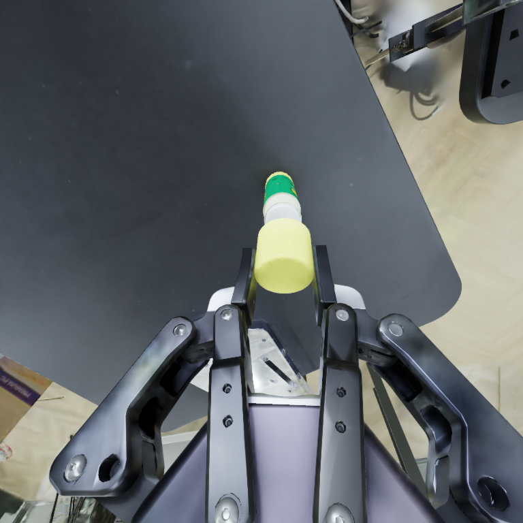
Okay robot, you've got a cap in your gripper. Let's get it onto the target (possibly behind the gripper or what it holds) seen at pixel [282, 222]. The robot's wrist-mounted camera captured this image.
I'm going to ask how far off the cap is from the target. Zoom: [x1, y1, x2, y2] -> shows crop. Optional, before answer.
[220, 190, 340, 310]
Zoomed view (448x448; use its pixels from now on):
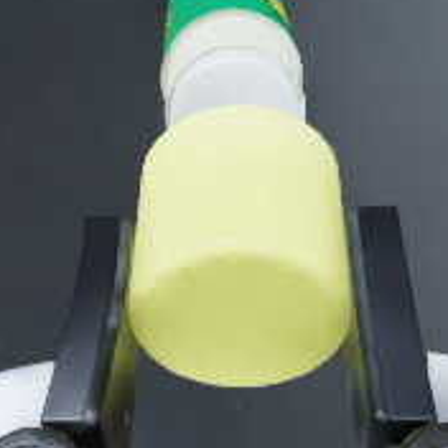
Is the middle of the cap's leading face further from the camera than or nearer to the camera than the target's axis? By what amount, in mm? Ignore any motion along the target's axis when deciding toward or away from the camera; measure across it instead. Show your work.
Leading end at (239, 183), target at (235, 123)
Gap along the axis ≈ 29.9 mm
Pushed straight on, it lands at (232, 115)
Its miss has a component of 7.9 px nearer to the camera
Scale that way ≈ 5.03 px/mm
Offset = 7.9 / 5.03 = 1.6 mm
Answer: 1.6 mm nearer
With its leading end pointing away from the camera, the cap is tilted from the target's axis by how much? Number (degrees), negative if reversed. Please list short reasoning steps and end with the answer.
Leading end at (239, 183)
20 mm back along its center line: (239, 276)
If it were straight, that would be at (245, 244)
The difference has a component of 33.9 px further from the camera
At about 6.12 px/mm, that's 33.9 / 6.12 = 5.5 mm
Its tail end leans asin(5.5 / 20) = 16° that way, so its leading end points nearer to the camera
Answer: -16
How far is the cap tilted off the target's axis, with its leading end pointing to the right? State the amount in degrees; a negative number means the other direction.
4
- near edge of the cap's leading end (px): (229, 104)
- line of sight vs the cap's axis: 41°
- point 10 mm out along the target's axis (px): (237, 143)
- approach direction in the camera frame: [0.04, -0.51, 0.86]
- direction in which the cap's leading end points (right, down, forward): [0.07, -0.73, 0.68]
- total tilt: 17°
